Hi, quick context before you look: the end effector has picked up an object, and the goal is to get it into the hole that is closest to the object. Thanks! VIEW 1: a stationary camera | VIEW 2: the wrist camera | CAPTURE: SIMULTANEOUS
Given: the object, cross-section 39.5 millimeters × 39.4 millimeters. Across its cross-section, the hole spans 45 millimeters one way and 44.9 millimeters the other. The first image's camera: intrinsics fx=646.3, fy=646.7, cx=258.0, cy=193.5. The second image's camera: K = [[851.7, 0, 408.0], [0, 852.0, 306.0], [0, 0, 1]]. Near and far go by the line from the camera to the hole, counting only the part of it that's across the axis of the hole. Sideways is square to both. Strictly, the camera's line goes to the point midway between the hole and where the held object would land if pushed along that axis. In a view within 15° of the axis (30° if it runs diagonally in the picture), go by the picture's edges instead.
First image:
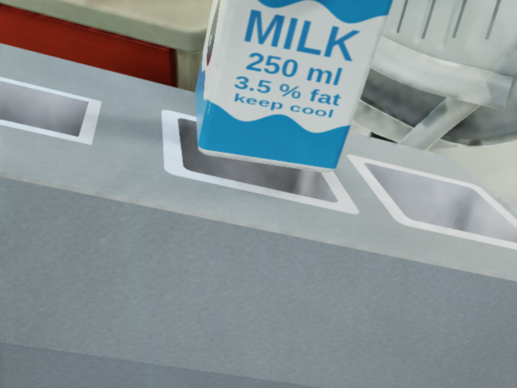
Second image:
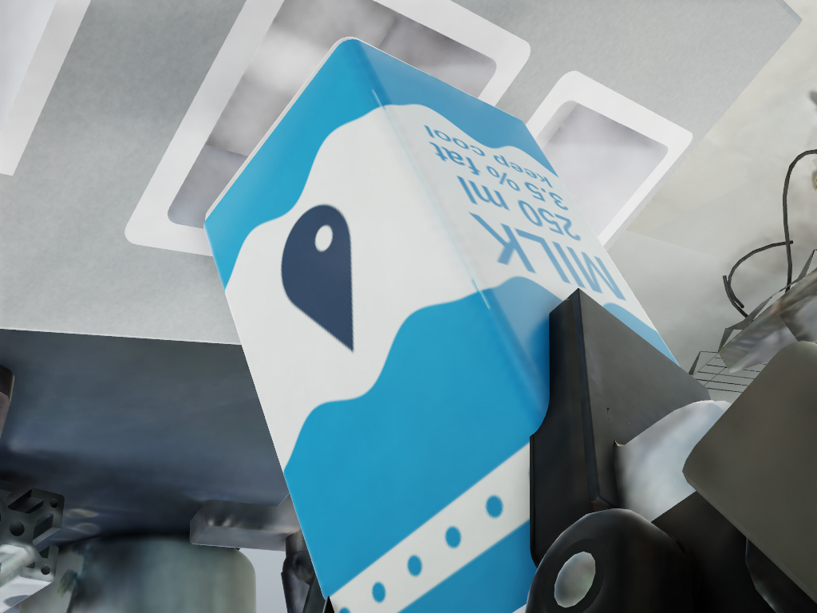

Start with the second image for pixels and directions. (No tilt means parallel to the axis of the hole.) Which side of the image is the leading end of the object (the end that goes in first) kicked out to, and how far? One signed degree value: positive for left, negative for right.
-10°

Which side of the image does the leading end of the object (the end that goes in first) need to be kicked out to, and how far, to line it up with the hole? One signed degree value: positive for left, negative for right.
10°
